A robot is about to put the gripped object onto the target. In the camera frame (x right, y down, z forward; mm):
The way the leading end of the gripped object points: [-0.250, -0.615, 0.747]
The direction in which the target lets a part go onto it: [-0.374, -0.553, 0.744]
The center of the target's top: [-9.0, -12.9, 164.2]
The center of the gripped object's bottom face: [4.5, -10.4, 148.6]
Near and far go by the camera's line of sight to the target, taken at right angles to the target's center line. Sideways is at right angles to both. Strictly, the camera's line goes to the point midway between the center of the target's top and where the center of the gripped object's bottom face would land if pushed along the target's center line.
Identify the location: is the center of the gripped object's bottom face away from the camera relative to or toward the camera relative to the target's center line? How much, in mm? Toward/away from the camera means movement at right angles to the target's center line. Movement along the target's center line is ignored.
Toward, 2.7 mm
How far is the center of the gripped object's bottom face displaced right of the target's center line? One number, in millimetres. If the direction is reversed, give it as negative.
+9.9
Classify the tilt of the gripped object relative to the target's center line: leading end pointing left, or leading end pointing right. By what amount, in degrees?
Right, 8°
